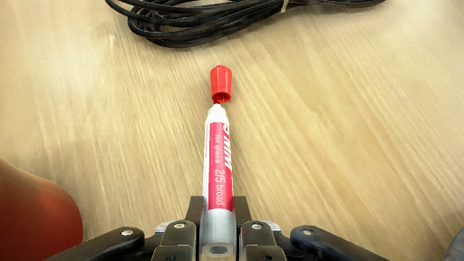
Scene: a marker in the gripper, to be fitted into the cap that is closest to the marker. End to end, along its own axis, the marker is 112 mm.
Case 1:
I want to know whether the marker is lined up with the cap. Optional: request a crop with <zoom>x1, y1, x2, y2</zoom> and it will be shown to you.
<zoom>180, 60, 280, 160</zoom>
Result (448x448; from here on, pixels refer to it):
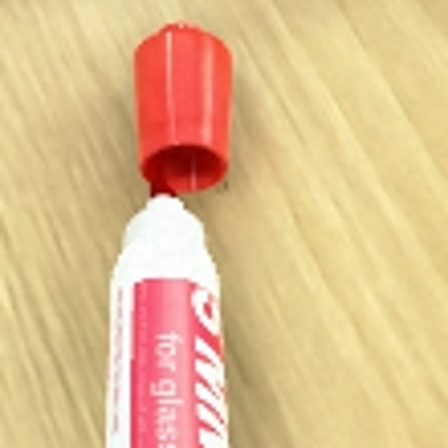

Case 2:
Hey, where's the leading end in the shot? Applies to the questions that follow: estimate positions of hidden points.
(159, 183)

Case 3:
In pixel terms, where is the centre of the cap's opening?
(183, 169)

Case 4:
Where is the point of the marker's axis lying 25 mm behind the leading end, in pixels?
(160, 286)

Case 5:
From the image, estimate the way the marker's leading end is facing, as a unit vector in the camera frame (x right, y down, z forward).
[-0.04, -0.71, 0.70]

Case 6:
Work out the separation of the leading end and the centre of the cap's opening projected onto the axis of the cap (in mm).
4.0

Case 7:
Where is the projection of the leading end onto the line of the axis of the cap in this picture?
(183, 188)

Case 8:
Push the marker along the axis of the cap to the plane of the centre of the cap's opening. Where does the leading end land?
(159, 163)

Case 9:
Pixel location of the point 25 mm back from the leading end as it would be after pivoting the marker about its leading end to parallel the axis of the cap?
(160, 313)

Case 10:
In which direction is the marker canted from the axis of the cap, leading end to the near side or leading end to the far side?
far side

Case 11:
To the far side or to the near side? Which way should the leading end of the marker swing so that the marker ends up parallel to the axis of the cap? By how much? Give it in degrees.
16° to the near side

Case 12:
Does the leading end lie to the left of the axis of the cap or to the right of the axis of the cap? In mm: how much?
4.0 mm left

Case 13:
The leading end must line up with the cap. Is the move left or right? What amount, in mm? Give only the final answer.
4.0 mm right

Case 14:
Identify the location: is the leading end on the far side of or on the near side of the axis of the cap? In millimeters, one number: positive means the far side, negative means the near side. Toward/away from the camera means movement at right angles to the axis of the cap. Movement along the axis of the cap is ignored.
-1.6
